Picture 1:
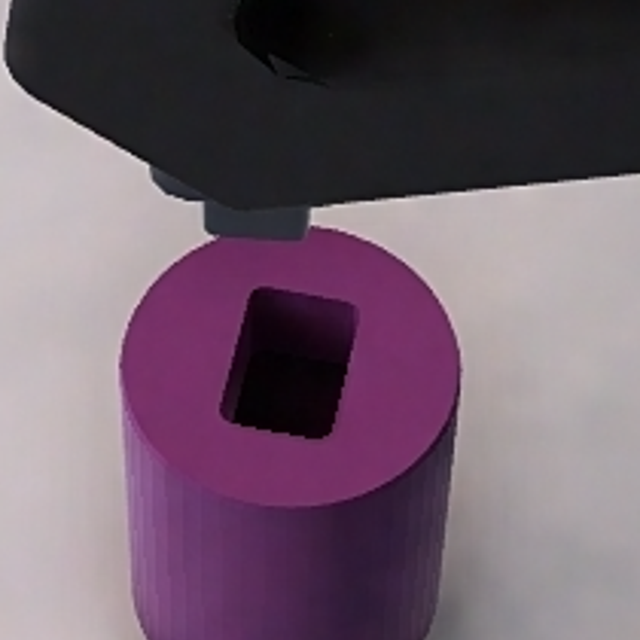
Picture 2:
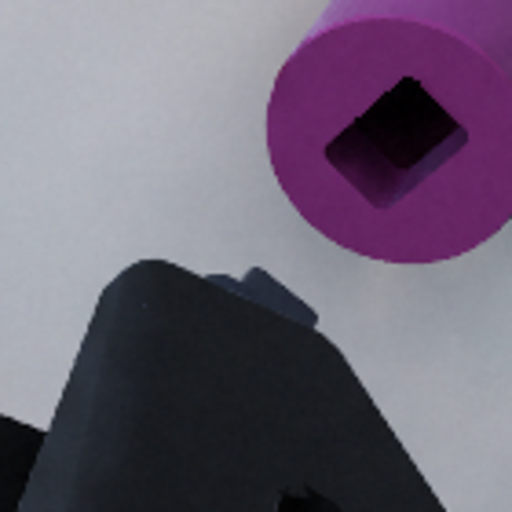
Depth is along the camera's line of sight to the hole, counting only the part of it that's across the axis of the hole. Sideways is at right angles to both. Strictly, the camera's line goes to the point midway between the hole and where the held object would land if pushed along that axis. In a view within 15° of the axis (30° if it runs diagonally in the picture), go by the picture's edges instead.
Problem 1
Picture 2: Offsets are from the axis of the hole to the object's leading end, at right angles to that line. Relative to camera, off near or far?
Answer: Far
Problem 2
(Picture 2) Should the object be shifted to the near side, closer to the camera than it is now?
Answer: Yes
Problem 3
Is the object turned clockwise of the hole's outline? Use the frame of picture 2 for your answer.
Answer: No.
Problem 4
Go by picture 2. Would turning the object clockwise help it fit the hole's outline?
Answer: Yes.
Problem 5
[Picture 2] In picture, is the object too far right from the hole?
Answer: No
